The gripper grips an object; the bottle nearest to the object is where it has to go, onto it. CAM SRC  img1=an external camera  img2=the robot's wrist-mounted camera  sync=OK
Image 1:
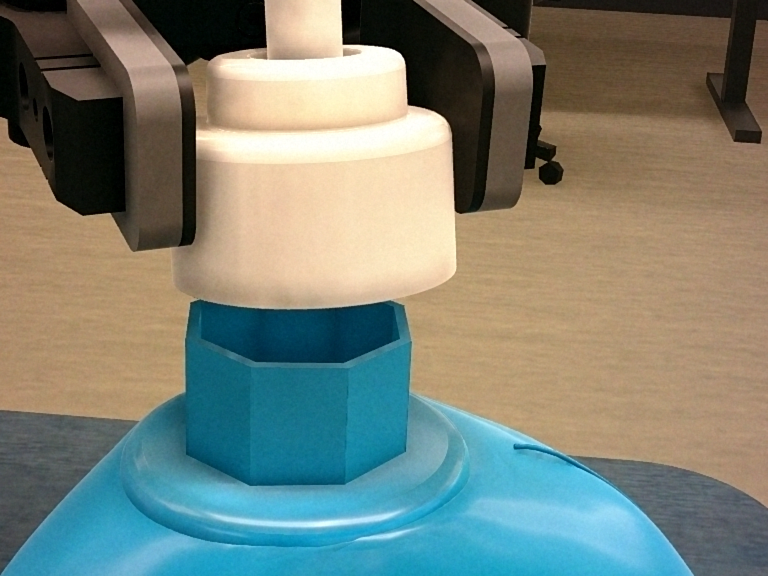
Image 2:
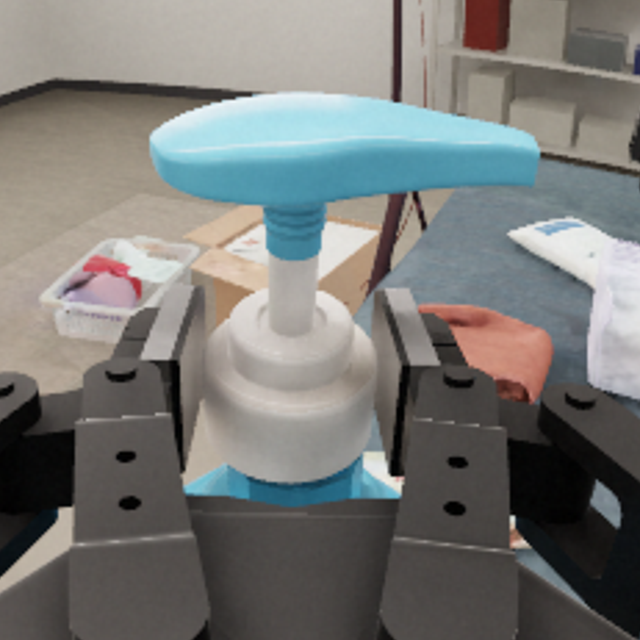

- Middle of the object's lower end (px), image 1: x=314, y=270
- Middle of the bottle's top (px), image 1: x=298, y=320
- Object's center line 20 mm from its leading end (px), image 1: x=307, y=111
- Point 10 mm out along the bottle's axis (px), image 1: x=300, y=247
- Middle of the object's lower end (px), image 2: x=288, y=420
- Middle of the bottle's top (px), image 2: x=296, y=447
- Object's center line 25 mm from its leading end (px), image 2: x=291, y=326
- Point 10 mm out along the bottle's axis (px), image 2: x=296, y=409
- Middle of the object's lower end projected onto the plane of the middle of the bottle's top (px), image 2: x=287, y=445
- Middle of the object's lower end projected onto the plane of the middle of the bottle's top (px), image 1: x=313, y=321
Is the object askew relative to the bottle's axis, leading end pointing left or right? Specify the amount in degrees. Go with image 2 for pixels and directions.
1° left
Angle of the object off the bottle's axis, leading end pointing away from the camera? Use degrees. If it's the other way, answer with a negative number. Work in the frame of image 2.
8
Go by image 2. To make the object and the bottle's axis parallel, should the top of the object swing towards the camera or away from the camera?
Away
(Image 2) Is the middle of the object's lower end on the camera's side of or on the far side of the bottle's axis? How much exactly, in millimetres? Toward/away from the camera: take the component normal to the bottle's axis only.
0.6 mm to the far side
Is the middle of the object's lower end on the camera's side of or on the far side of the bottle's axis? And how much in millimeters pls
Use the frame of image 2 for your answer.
0.6 mm to the far side
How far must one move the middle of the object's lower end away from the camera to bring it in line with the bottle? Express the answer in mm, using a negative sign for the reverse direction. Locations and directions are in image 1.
-0.1
